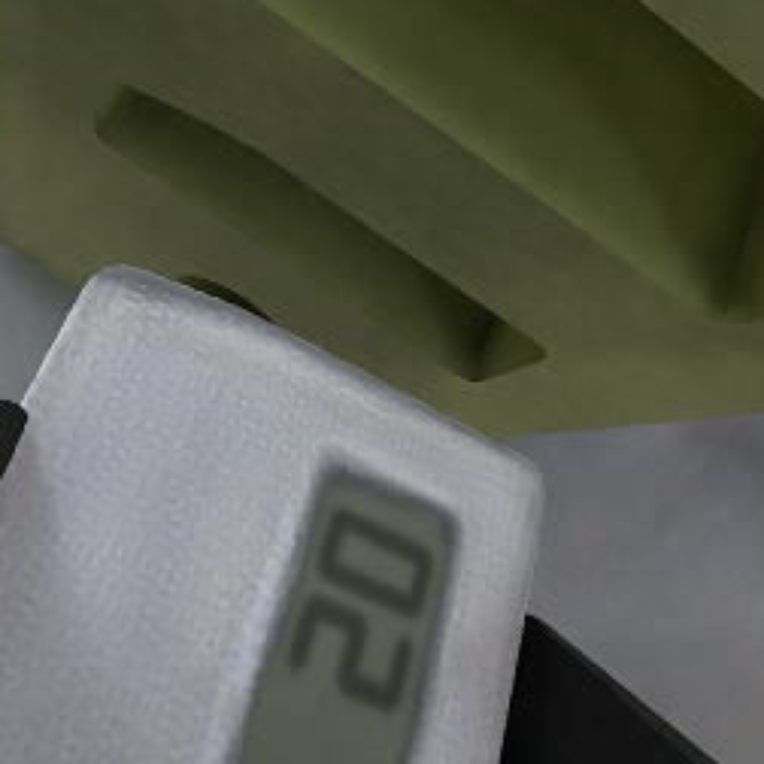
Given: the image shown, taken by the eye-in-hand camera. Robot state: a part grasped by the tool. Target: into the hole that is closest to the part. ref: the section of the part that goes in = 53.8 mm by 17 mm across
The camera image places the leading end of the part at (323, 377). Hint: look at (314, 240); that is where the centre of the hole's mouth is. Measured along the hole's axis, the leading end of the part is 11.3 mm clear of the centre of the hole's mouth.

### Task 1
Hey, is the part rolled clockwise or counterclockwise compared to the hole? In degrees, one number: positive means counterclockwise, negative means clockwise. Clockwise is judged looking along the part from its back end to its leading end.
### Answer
-1

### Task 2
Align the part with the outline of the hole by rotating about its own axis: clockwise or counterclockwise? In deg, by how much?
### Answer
1° counterclockwise

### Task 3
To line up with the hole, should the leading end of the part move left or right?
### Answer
left

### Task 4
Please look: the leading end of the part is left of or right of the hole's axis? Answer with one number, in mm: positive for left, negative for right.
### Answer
-8

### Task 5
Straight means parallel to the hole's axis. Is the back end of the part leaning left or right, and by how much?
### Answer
Right, 7°

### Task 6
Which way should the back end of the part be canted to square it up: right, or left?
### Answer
It should be canted left.

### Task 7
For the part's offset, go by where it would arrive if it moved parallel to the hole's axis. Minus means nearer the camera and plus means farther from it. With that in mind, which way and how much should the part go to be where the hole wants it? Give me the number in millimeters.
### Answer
-6 mm

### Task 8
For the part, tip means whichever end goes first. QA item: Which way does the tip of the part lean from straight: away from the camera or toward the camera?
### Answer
The tip leans 4° away from the camera.

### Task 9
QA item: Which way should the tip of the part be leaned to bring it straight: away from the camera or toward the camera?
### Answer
The tip should be leaned 4° toward the camera.

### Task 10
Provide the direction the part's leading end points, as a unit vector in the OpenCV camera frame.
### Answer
[0.34, -0.83, 0.45]

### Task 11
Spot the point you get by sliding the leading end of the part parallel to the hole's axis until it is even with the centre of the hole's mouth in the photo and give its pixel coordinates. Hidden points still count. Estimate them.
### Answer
(366, 292)

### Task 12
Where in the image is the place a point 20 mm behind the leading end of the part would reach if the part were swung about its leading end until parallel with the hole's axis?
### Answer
(234, 551)
